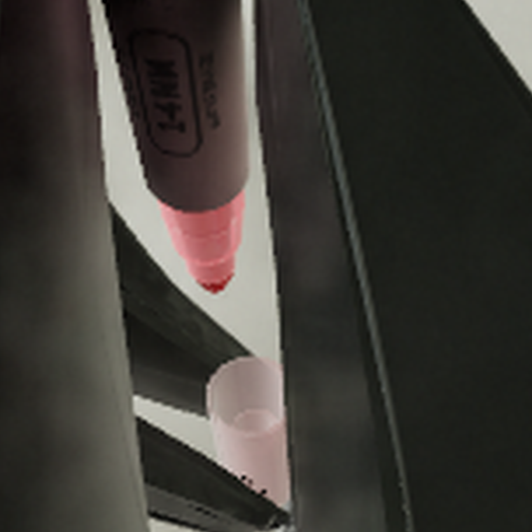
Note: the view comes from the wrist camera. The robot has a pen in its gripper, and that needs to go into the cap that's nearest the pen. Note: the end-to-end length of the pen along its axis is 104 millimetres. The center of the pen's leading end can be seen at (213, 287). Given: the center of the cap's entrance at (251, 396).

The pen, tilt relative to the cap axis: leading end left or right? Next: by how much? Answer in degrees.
0°
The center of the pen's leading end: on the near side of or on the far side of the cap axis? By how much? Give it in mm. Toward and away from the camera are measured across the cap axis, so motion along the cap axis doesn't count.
far side, 8 mm
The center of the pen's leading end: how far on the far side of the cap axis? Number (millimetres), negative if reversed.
8
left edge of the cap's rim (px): (212, 401)
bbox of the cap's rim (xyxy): [212, 361, 290, 431]
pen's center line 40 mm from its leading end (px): (183, 87)
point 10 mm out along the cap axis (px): (248, 368)
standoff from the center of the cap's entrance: 19 mm
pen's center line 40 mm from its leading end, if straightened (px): (181, 86)
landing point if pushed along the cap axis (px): (223, 347)
